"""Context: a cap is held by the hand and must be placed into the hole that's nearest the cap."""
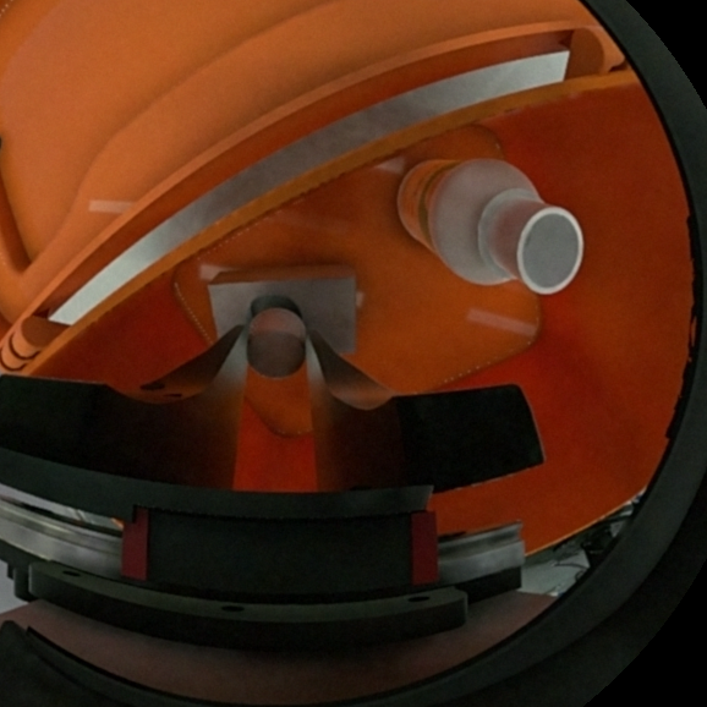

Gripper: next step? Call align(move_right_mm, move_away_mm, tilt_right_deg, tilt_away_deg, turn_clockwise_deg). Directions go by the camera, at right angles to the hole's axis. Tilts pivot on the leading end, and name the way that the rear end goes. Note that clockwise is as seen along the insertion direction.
align(-3.7, -4.1, -6, 1, 0)
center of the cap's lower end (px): (277, 333)
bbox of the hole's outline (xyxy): [245, 293, 302, 344]
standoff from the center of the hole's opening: 5.1 mm
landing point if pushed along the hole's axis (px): (278, 328)
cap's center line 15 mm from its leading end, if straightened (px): (272, 349)
